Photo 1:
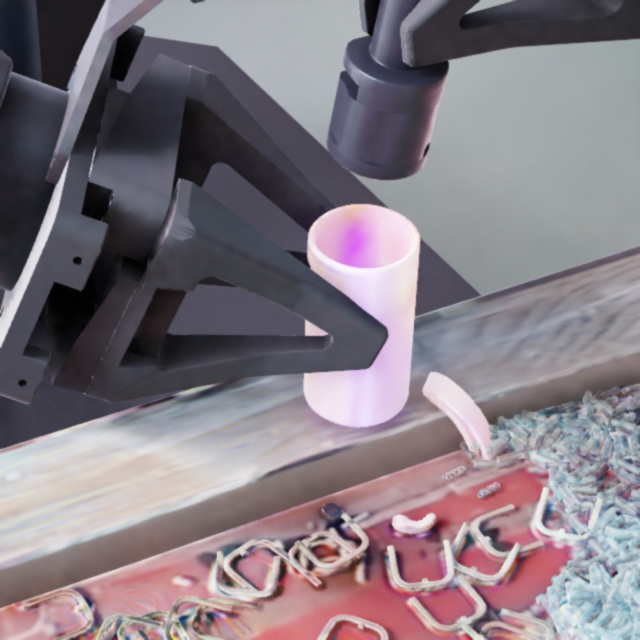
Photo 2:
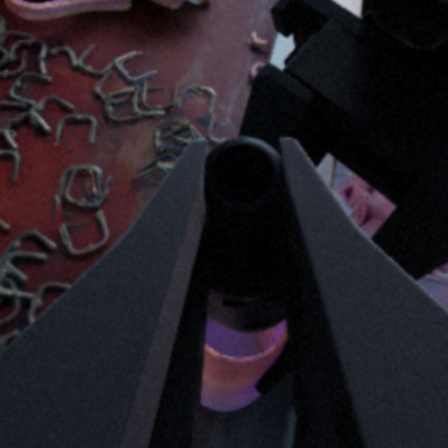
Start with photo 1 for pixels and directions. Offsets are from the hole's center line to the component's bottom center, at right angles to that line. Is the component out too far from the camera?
Yes
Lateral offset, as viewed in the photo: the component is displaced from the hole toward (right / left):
Right
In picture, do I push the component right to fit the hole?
No
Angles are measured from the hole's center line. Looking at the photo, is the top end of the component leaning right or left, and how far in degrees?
Right, 8°
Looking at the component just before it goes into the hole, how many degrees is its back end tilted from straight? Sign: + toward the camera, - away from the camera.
+2°
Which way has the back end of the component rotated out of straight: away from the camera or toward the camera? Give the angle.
Toward the camera, 2°
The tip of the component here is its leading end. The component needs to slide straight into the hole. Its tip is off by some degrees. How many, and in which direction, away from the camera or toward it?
2 degrees, away from the camera.
